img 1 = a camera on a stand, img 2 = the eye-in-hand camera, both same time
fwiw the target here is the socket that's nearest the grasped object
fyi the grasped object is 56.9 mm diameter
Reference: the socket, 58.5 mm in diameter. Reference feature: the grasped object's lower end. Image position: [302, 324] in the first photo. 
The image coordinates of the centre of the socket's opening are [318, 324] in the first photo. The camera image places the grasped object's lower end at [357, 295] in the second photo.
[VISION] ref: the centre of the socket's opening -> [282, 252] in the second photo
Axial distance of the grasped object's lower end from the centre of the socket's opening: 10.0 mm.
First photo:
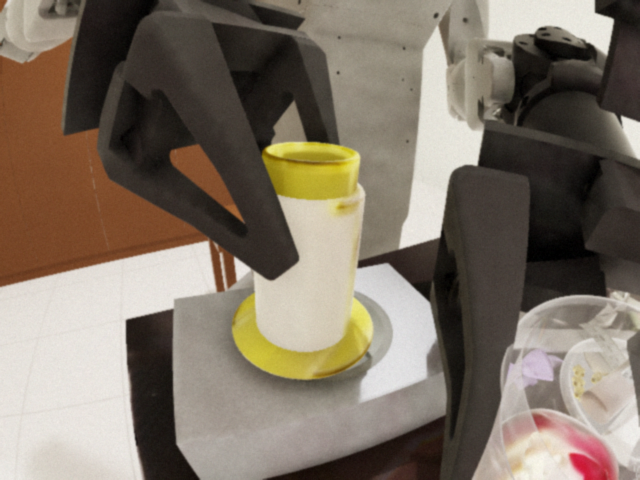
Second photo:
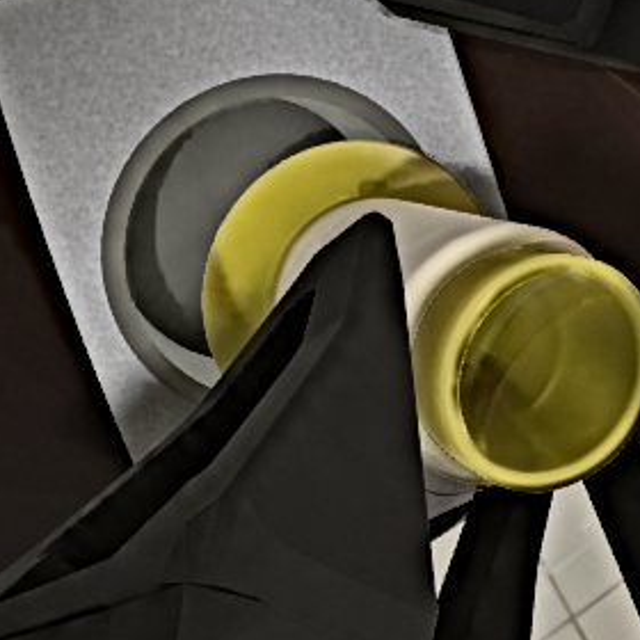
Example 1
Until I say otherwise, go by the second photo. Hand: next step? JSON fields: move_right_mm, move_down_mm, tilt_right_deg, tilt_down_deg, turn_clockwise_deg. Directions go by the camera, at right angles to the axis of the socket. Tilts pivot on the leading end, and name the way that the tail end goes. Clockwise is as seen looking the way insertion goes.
{"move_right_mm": -11.4, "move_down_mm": -6.9, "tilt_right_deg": -2, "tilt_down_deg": 3, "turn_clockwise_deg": 0}
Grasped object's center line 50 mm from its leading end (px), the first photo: [310, 209]
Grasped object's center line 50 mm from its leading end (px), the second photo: [484, 344]
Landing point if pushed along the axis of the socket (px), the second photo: [341, 285]
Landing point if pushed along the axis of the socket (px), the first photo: [303, 342]
